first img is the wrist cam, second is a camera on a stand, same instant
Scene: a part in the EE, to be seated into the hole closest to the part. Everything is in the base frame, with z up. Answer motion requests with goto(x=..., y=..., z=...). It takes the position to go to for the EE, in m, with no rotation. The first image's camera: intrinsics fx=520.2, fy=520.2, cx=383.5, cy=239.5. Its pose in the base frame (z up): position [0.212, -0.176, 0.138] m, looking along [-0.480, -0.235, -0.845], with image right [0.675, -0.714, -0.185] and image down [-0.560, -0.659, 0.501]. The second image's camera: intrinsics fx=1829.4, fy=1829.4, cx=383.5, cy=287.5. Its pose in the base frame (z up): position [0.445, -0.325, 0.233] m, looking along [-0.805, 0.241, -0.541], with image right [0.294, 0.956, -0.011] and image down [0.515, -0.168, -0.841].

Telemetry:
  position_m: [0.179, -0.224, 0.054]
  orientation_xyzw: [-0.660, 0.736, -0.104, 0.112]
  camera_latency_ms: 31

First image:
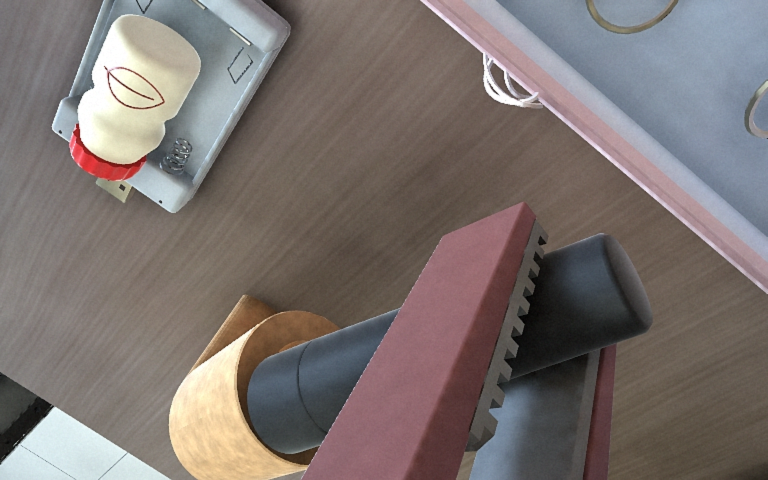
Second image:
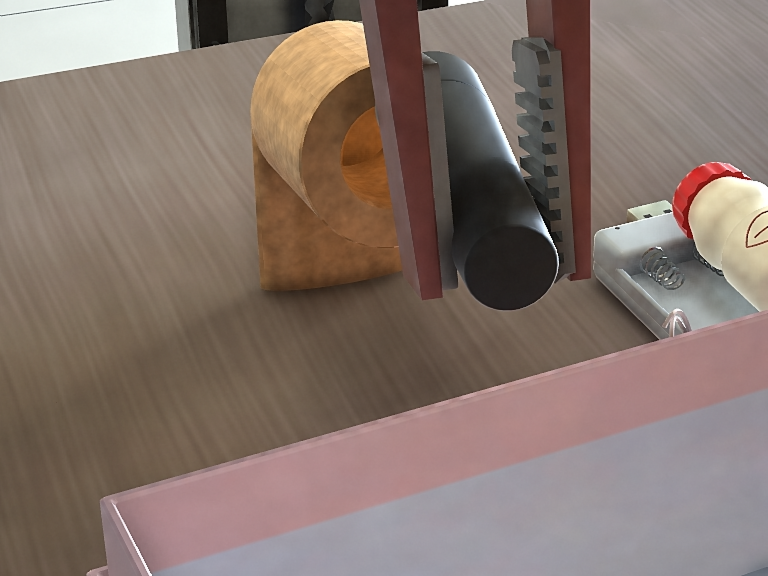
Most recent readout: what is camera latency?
31 ms
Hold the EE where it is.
goto(x=0.179, y=-0.224, z=0.054)
